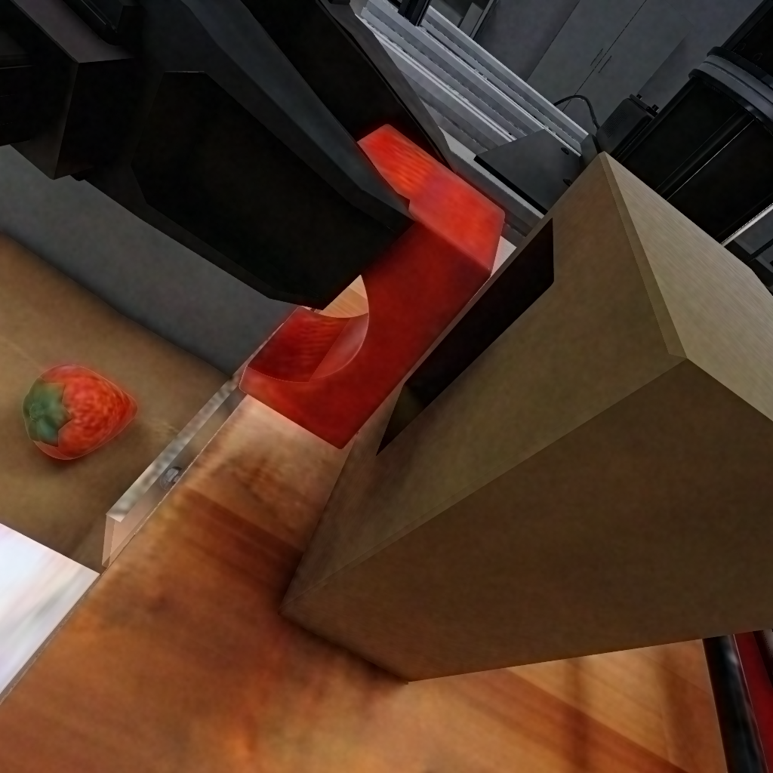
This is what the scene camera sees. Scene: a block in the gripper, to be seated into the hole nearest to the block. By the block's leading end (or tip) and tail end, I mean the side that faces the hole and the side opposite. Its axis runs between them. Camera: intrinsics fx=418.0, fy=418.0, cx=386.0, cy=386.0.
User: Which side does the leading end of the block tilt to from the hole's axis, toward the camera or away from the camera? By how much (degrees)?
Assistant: 0.7° toward
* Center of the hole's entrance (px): (454, 349)
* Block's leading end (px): (415, 345)
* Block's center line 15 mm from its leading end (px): (360, 308)
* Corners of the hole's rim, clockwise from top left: (552, 216), (554, 282), (375, 457), (403, 383)
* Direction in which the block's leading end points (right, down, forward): [0.84, 0.53, 0.14]
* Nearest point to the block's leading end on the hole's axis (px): (425, 330)
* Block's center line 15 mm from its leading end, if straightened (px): (360, 308)
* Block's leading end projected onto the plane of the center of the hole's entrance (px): (445, 364)
